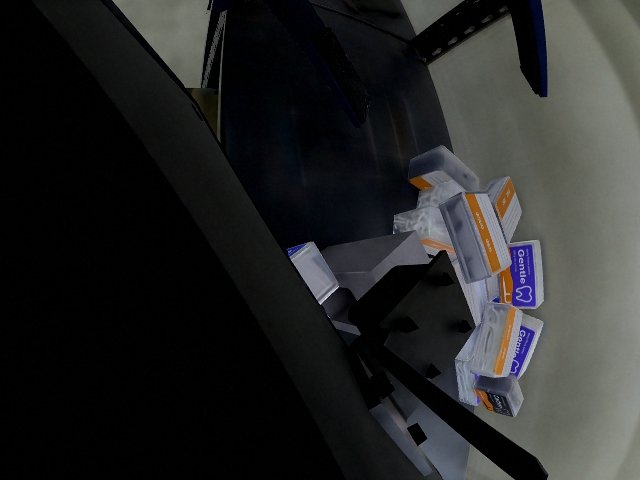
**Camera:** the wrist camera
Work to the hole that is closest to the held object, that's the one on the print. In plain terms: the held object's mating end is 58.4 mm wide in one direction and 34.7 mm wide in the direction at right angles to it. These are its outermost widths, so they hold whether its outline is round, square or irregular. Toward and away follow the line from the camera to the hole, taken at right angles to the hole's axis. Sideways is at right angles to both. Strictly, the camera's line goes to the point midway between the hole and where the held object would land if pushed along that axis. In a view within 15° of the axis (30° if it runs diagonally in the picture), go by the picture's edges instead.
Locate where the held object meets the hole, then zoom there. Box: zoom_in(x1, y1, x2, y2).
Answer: zoom_in(240, 140, 490, 390)
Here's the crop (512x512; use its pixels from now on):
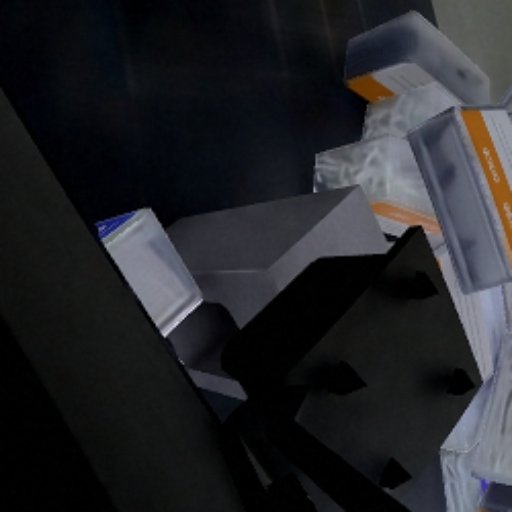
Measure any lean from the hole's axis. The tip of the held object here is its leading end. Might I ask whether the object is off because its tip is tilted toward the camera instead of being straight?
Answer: No
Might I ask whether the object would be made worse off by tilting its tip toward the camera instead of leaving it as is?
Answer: No
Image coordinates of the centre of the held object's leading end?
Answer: x=137, y=257
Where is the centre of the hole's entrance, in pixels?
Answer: x=202, y=340
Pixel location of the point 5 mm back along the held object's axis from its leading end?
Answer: x=126, y=265
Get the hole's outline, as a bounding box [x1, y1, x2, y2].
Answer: [140, 297, 276, 390]
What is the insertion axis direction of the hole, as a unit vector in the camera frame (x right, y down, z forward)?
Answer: [0.73, -0.51, 0.46]
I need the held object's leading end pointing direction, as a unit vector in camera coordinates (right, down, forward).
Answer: [0.67, -0.51, 0.54]
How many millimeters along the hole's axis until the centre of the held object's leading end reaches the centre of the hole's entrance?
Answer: 4.8 mm
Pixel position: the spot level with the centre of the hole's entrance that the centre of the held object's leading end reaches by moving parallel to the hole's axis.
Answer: x=147, y=249
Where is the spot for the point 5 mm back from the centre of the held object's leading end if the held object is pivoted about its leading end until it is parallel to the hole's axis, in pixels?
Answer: x=126, y=265
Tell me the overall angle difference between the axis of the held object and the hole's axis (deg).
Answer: 5.6°
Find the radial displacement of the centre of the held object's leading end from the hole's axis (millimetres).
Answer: 39.7 mm
